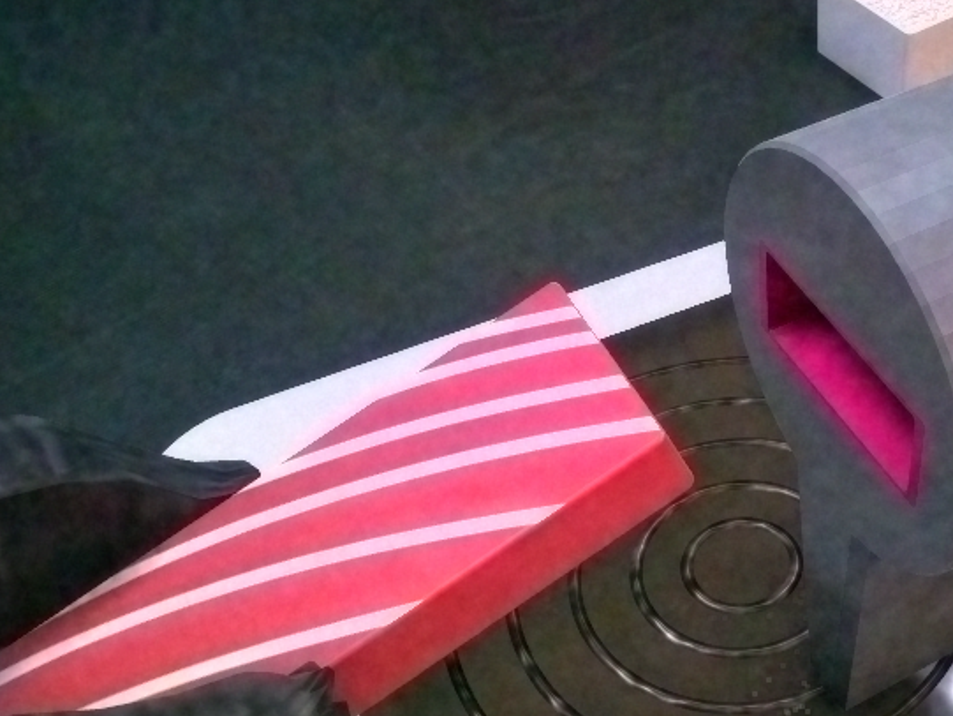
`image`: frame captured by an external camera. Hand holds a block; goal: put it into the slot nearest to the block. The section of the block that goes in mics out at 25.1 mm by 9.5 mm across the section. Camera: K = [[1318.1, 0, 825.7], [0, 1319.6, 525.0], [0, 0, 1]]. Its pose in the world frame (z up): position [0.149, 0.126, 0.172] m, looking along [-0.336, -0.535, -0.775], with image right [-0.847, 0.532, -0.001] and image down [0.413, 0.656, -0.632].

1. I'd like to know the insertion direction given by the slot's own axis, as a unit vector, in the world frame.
[-1.00, 0.00, 0.00]
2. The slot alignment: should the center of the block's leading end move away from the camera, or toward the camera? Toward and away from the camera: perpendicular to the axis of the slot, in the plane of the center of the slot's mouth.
Toward
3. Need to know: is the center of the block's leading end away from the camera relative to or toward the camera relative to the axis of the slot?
Away
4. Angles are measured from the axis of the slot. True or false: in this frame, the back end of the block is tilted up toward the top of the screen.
False
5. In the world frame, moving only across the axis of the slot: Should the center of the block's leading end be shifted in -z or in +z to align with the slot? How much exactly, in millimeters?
+z, 2 mm
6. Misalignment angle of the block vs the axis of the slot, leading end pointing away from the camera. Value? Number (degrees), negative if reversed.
-13
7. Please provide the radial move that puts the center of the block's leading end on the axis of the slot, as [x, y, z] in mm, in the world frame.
[0.0, 11.8, 1.6]
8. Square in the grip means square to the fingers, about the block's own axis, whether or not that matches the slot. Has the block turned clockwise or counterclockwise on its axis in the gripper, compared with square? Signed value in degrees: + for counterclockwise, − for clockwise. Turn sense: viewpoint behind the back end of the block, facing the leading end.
-3
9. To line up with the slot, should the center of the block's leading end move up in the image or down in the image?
Down
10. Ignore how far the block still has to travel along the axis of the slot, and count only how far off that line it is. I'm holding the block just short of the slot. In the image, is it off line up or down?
up
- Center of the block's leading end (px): (628, 377)
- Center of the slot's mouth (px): (835, 370)
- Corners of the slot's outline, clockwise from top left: (766, 249), (915, 418), (906, 495), (767, 330)
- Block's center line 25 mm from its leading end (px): (420, 518)
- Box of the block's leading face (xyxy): [555, 276, 702, 481]
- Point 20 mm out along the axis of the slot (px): (658, 449)
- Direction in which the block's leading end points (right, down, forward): [0.81, -0.57, 0.10]
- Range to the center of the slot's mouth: 13.3 cm
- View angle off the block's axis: 88°
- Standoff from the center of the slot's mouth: 17 mm
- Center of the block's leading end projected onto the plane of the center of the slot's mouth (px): (775, 315)
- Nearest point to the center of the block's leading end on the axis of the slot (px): (681, 438)
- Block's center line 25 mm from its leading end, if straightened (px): (393, 475)
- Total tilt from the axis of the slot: 17°
